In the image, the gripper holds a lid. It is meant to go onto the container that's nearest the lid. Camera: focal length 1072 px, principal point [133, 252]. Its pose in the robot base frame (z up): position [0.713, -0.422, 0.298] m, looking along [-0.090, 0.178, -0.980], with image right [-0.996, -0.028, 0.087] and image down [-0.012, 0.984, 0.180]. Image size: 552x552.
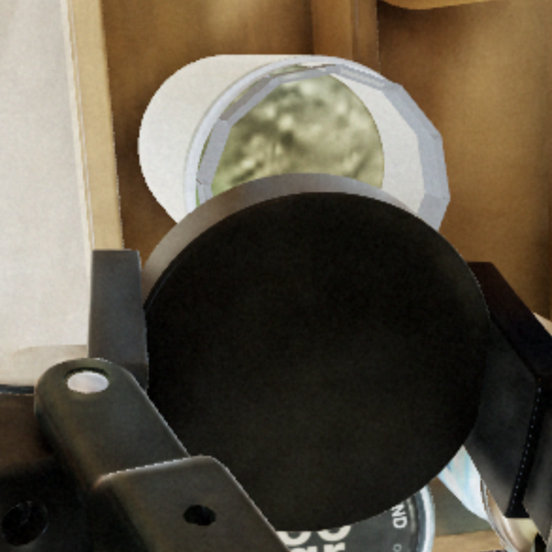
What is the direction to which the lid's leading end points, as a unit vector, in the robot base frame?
[-0.03, -0.11, -0.99]
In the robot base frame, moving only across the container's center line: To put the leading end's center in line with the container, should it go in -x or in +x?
-x
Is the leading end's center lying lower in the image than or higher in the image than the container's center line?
lower
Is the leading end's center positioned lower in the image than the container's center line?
yes
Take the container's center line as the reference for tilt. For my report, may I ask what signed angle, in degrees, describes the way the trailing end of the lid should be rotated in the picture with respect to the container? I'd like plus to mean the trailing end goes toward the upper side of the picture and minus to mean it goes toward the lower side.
+6.4°
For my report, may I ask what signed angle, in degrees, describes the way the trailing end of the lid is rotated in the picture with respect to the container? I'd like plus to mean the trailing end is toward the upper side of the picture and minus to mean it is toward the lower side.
-6.4°
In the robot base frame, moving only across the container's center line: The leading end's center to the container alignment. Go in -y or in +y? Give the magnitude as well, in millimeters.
-y, 17.9 mm
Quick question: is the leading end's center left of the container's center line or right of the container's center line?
left
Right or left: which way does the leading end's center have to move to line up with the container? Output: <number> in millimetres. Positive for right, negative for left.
13.5
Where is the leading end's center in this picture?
[294, 339]
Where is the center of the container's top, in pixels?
[327, 192]
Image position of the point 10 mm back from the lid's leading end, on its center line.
[308, 365]
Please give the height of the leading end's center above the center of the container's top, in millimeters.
33.8 mm
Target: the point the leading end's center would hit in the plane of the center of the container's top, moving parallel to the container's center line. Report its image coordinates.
[250, 290]
